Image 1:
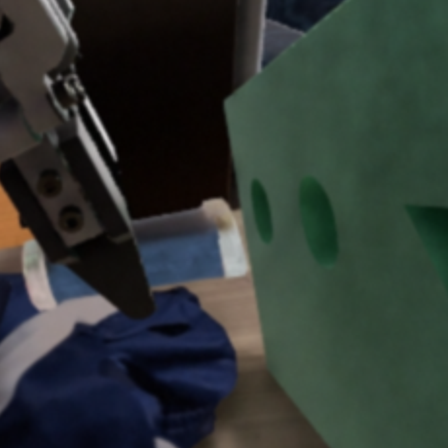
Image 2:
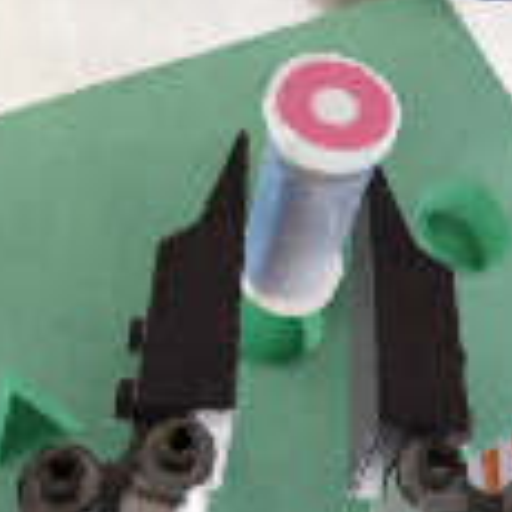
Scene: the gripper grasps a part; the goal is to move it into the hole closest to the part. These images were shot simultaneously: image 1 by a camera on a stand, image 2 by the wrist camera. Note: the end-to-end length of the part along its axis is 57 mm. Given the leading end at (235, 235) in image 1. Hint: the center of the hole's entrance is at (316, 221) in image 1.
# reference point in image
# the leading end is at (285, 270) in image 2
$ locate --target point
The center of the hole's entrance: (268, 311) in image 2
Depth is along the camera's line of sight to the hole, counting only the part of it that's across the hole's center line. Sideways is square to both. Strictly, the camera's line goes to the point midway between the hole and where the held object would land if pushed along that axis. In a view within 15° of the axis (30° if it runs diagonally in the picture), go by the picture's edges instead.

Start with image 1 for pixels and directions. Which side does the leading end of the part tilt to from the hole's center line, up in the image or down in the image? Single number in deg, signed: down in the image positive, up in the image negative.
-6

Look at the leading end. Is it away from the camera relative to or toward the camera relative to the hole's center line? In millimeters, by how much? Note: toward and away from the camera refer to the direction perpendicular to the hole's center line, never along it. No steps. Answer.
2 mm away

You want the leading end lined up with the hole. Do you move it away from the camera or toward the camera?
toward

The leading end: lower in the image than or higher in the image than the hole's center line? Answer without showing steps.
lower

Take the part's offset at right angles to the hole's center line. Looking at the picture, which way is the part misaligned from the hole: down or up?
Down

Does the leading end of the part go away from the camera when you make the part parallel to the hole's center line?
yes

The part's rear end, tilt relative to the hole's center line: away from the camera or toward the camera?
away

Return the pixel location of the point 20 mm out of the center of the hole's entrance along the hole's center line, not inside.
(232, 229)

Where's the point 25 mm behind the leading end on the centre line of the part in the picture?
(140, 253)

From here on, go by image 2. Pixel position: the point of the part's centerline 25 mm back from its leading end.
(308, 205)

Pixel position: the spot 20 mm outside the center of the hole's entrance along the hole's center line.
(282, 280)

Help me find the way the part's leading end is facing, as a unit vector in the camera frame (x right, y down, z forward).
[-0.22, 0.62, 0.75]

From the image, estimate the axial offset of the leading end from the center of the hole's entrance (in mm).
19

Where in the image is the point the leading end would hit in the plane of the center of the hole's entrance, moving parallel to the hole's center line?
(272, 301)

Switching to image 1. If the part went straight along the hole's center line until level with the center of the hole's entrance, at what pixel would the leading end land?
(315, 227)
